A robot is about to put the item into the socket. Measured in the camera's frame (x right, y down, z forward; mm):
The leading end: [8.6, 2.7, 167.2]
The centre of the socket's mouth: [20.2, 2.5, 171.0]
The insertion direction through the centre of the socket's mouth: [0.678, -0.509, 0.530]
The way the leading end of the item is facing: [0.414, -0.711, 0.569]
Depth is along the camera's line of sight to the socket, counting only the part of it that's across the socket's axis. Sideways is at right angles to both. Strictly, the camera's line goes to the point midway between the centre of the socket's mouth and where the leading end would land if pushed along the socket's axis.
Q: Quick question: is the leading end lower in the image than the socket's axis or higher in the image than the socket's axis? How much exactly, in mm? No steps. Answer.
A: 6.9 mm higher
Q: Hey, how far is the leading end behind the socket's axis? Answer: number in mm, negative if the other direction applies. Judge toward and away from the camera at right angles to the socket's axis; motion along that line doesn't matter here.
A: 1.2
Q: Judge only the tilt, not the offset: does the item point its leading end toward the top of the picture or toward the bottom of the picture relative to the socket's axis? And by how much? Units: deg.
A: 19° up
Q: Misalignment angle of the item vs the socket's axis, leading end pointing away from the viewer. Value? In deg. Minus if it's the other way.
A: 3
